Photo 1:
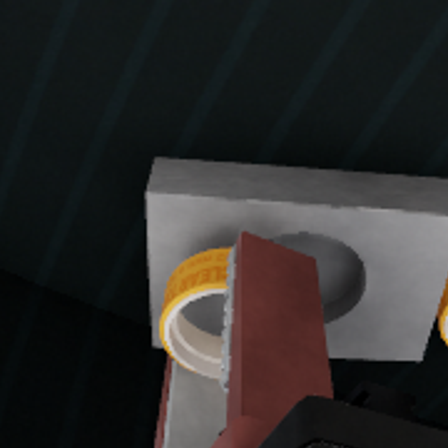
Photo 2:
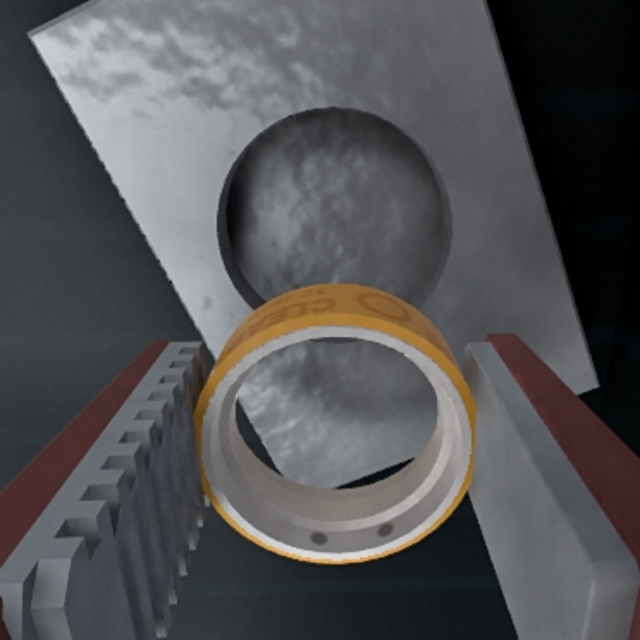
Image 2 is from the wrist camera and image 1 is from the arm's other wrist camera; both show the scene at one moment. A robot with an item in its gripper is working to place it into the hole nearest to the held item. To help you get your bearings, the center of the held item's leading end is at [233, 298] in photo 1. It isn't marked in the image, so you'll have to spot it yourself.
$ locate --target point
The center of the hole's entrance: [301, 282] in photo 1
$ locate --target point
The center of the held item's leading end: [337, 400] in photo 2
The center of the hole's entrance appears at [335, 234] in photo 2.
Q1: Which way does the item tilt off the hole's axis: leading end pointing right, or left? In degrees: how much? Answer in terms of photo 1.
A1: 0°
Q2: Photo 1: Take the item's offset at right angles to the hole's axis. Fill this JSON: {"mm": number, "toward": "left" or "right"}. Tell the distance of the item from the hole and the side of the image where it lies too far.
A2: {"mm": 18.0, "toward": "left"}
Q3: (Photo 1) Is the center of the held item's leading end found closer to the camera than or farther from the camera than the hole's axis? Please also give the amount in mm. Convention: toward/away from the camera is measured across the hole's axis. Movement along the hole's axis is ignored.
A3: Closer, 9.0 mm
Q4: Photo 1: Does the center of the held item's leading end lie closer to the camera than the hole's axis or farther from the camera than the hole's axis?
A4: Closer
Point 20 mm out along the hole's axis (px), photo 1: [303, 335]
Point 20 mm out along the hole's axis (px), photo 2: [336, 267]
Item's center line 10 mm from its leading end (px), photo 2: [337, 437]
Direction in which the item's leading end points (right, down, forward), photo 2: [-0.04, -0.38, 0.93]
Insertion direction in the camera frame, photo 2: [-0.05, -0.38, 0.92]
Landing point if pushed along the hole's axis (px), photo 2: [337, 356]
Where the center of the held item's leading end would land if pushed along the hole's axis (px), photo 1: [236, 256]
